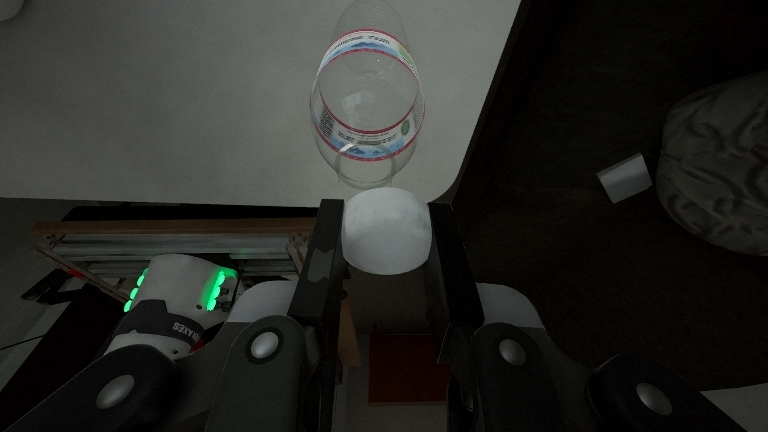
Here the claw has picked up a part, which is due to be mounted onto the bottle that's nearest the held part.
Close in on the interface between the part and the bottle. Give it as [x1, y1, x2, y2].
[260, 90, 490, 320]
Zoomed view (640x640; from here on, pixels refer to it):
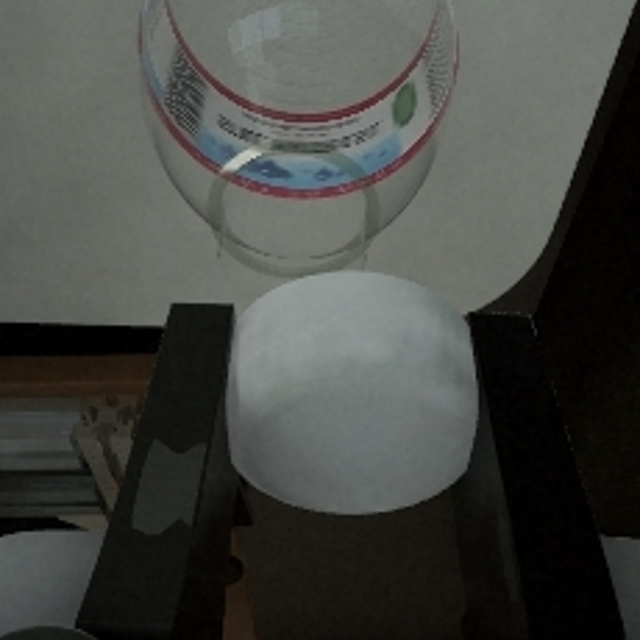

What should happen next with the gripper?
Swing the part's rear end 3° farther from the camera, pivoting on its leading end. Move the part 7.8 mm left and 11.4 mm farther from the camera. Then guide it straight on.

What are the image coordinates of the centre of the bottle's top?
[292, 260]

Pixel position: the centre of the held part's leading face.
[351, 364]

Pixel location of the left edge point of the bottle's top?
[217, 259]

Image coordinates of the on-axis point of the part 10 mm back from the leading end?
[351, 434]

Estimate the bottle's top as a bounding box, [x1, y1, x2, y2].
[218, 201, 365, 311]

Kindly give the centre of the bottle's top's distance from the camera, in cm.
11.2 cm

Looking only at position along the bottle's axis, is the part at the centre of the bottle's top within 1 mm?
no

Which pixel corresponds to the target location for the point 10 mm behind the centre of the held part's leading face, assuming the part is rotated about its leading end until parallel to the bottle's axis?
[353, 437]

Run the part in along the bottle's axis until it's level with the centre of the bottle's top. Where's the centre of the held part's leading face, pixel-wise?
[345, 200]
